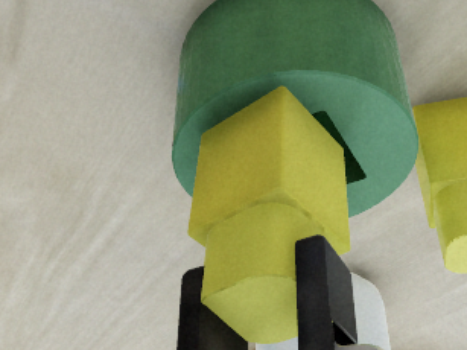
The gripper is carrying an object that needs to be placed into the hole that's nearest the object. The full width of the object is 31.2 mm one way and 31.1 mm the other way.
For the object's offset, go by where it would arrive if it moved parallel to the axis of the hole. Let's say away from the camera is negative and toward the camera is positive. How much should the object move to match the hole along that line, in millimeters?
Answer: -13.8 mm
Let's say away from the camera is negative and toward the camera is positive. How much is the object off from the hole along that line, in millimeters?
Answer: +13.8 mm
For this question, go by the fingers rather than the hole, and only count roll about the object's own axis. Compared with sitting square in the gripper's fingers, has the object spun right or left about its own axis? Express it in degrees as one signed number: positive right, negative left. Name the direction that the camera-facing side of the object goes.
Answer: -11
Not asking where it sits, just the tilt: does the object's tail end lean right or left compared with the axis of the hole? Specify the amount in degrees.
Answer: 3 deg left
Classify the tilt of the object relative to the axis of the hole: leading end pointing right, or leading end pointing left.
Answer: right
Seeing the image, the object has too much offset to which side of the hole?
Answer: The left
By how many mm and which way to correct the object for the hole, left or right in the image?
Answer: 6.2 mm right
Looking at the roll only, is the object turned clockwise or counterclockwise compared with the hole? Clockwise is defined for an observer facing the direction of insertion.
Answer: counterclockwise
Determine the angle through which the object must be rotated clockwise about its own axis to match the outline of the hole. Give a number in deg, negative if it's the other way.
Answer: 11
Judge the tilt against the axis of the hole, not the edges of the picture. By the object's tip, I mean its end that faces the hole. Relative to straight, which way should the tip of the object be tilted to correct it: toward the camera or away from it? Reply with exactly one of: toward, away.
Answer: toward
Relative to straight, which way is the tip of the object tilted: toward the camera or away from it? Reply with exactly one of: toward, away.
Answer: away
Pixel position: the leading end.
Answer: (272, 142)
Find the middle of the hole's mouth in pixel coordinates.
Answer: (293, 164)
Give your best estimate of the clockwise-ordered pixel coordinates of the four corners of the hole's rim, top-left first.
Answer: (215, 150), (324, 109), (367, 177), (269, 208)
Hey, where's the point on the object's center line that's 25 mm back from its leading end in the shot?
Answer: (270, 205)
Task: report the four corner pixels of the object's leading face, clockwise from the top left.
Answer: (199, 134), (283, 83), (345, 149), (264, 190)
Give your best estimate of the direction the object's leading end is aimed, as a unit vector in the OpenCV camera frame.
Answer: [0.05, -0.77, 0.63]
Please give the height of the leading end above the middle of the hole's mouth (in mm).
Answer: 2.0
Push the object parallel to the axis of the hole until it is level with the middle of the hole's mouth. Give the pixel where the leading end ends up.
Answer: (272, 137)
